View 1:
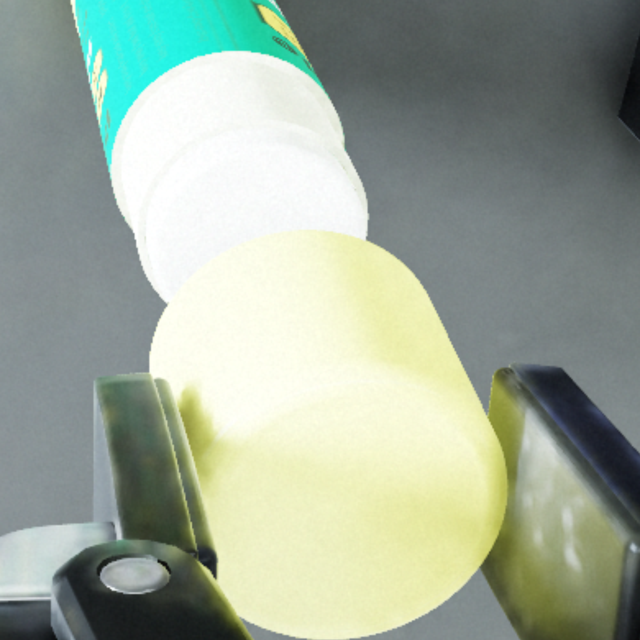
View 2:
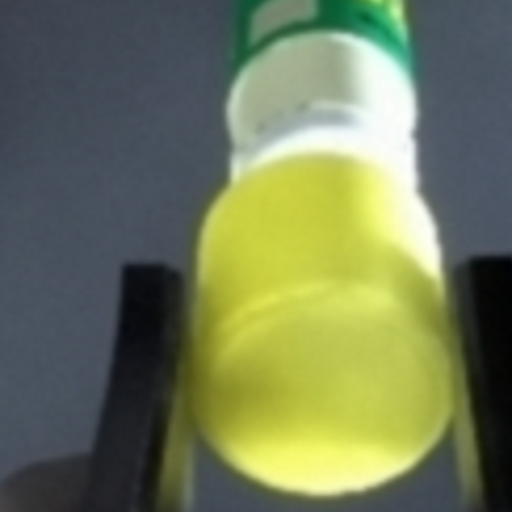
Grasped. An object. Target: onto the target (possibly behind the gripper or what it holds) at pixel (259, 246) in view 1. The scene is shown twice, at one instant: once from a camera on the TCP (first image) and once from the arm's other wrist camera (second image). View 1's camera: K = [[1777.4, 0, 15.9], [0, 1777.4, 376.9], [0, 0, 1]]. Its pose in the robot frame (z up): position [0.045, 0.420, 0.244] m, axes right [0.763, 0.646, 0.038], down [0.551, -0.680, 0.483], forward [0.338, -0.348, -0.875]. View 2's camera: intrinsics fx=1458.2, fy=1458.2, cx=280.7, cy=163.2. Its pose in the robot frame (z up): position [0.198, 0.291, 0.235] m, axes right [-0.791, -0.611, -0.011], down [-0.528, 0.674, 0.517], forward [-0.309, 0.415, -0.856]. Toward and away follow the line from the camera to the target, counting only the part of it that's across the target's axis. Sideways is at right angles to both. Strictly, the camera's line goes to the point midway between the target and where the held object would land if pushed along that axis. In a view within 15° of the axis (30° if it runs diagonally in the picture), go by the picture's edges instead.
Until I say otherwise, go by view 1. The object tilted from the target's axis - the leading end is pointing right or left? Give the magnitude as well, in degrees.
Right, 0.8 degrees
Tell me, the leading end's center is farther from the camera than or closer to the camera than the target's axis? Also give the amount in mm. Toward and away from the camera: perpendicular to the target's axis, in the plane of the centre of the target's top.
Farther, 4.4 mm
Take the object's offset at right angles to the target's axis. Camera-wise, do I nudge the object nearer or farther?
nearer
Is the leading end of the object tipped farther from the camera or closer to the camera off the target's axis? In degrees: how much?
Closer, 0.5 degrees
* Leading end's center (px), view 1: [294, 360]
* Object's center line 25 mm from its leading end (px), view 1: [337, 490]
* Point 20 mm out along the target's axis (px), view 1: [289, 327]
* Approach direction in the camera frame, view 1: [-0.04, -0.48, 0.87]
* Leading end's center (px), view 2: [318, 253]
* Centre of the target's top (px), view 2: [324, 201]
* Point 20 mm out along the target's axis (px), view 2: [326, 284]
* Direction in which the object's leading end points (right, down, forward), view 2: [0.00, -0.51, 0.86]
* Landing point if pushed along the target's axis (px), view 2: [316, 175]
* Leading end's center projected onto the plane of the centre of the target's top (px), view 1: [264, 281]
